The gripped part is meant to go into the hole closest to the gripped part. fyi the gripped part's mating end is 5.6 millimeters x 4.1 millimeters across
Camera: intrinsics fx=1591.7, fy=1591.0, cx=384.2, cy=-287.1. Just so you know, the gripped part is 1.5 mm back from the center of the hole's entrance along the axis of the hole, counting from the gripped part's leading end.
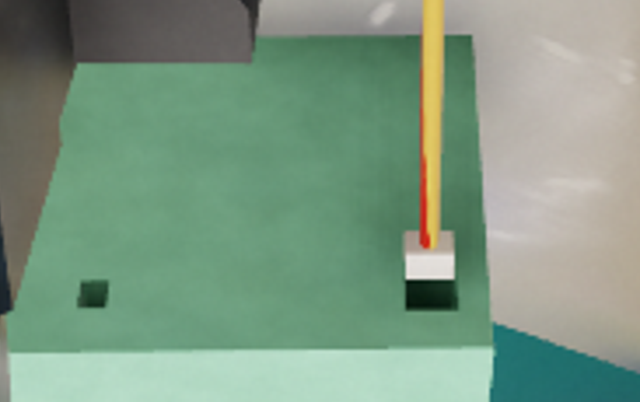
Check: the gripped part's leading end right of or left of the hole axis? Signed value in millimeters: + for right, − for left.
-0.4
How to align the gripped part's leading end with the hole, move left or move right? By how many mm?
right, 0.4 mm
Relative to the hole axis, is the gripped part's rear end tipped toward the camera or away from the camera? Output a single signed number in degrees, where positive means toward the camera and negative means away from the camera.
-1
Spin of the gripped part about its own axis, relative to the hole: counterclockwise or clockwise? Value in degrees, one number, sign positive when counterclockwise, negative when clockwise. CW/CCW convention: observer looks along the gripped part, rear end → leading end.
0
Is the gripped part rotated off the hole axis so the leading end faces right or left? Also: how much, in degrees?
right, 1°
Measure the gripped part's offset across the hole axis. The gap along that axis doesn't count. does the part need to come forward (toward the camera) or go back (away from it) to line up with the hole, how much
forward, 2.2 mm
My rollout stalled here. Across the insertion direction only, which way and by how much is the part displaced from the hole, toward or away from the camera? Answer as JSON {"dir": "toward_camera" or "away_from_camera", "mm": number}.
{"dir": "away_from_camera", "mm": 2.2}
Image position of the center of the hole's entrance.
[431, 290]
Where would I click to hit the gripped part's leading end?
[428, 267]
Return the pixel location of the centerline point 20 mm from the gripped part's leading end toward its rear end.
[430, 173]
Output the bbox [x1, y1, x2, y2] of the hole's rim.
[404, 271, 459, 310]
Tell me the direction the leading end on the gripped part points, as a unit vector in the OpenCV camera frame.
[0.01, 0.75, 0.66]
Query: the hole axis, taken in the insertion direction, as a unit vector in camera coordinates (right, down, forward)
[-0.01, 0.74, 0.67]
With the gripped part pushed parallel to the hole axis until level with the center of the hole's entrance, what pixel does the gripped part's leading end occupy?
[428, 273]
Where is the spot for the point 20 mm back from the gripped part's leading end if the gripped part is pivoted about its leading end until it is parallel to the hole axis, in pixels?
[433, 175]
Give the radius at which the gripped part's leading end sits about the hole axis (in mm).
2.3 mm
